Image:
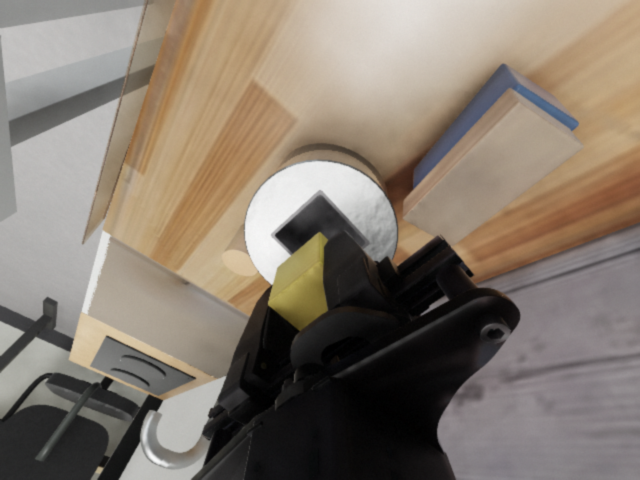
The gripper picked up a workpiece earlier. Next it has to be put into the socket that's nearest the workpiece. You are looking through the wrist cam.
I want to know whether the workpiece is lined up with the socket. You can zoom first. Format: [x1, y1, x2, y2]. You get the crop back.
[230, 140, 480, 390]
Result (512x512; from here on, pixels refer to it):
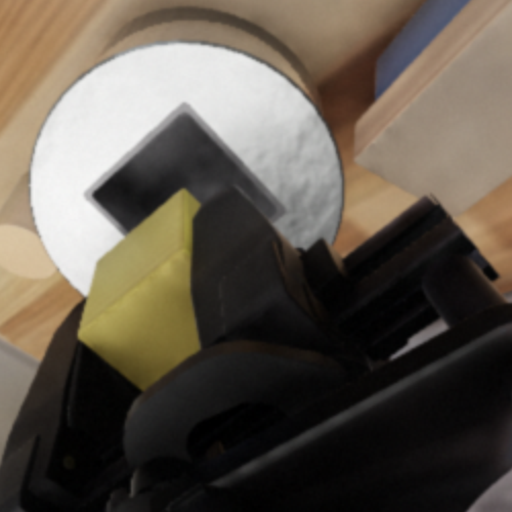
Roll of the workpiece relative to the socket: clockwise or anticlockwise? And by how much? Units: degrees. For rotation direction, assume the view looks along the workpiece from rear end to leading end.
0 degrees
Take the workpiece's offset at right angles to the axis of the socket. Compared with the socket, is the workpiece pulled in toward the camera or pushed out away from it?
Pushed out
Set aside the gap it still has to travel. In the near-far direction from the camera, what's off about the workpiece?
It's too far from the camera.
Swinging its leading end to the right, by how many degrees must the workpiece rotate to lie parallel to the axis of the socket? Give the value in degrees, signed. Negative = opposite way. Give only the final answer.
3
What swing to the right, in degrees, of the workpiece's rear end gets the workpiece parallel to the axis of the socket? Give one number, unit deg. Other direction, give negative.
-3
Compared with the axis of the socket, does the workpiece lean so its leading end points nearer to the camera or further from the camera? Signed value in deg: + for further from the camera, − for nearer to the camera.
-1
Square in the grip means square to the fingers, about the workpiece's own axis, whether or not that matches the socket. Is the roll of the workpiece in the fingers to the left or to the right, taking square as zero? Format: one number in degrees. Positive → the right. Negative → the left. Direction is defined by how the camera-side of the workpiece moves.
1
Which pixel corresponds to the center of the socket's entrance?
(184, 202)
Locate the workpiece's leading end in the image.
(182, 266)
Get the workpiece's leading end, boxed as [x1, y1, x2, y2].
[94, 184, 270, 338]
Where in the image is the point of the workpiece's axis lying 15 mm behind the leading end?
(182, 302)
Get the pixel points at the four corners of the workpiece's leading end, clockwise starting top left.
(94, 260), (183, 184), (270, 271), (182, 338)
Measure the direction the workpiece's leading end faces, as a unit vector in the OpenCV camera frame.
[0.00, -0.41, 0.91]
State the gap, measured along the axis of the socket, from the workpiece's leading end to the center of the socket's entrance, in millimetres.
7
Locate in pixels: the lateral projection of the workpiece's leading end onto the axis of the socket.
(182, 214)
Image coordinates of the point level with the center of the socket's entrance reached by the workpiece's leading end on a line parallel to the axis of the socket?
(184, 252)
